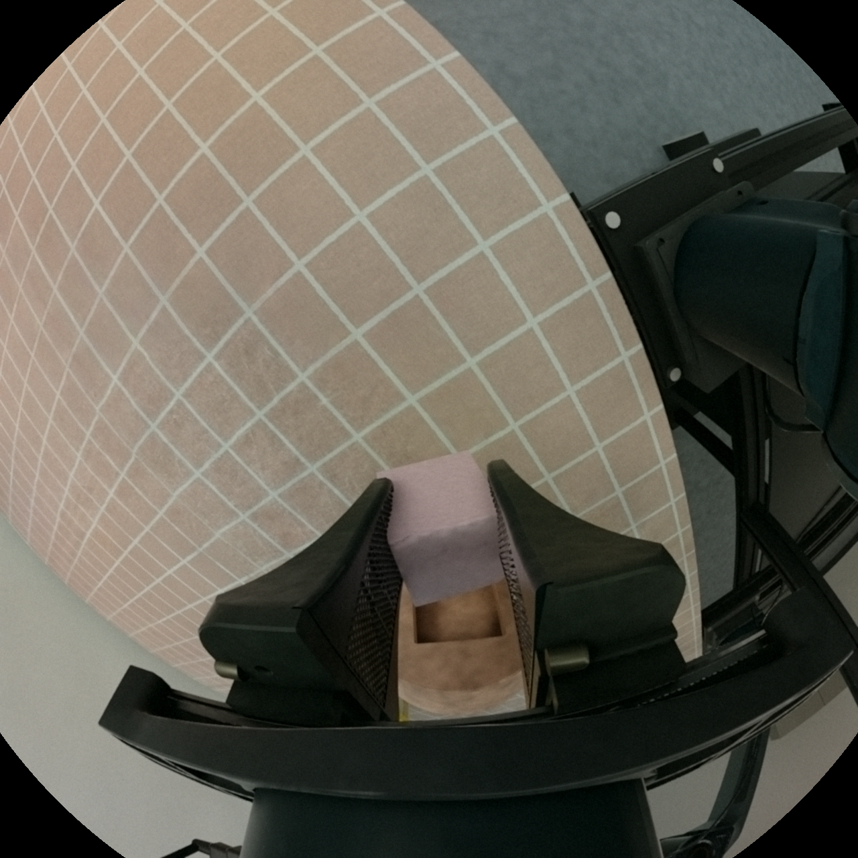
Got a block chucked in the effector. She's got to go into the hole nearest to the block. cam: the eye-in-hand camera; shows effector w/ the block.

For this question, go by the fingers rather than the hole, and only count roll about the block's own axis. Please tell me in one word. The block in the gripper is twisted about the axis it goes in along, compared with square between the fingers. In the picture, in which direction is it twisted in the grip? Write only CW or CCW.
CCW
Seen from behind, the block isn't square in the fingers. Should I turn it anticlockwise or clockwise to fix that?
clockwise
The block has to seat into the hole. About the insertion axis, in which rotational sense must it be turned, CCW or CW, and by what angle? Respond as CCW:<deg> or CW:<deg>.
CW:10
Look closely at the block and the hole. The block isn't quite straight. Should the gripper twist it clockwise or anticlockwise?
clockwise
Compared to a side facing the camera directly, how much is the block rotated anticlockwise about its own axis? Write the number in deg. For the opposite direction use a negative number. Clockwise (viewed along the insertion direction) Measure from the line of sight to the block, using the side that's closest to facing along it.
3
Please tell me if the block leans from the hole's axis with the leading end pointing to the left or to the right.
right
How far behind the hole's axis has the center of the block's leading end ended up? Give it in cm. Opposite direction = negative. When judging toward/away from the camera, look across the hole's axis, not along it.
0.01
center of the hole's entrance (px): (455, 602)
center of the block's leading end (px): (450, 557)
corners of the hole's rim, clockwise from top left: (411, 571), (493, 564), (506, 635), (410, 644)
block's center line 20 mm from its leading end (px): (440, 518)
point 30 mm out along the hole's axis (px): (450, 556)
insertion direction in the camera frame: [0.10, 0.87, 0.48]
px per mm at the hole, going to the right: 2.4
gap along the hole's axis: 2.94 cm
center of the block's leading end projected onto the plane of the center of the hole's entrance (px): (454, 602)
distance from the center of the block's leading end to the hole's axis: 0.02 cm
